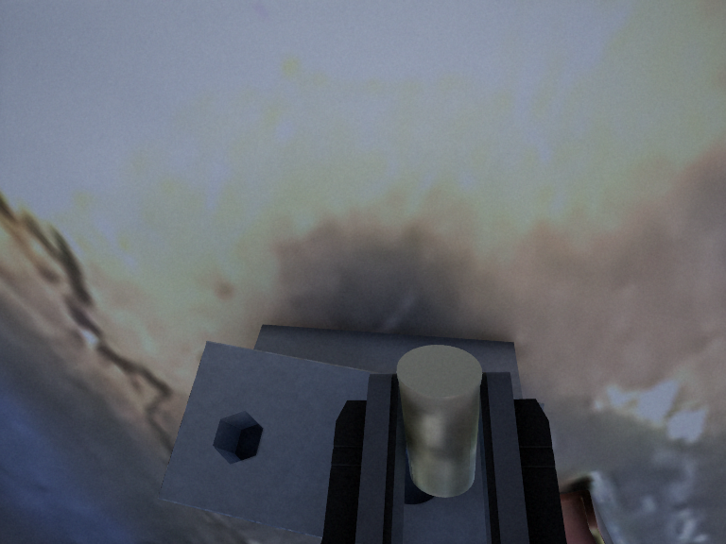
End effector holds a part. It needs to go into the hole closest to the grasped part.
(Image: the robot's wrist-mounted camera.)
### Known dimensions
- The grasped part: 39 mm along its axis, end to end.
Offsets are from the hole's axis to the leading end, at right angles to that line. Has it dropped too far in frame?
Yes
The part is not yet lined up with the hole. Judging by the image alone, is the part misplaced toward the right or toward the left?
Toward the right
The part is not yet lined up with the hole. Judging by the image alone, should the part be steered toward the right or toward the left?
Toward the left
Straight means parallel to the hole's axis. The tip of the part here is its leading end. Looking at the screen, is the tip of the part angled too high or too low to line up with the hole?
Too low
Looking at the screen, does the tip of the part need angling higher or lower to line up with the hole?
Higher
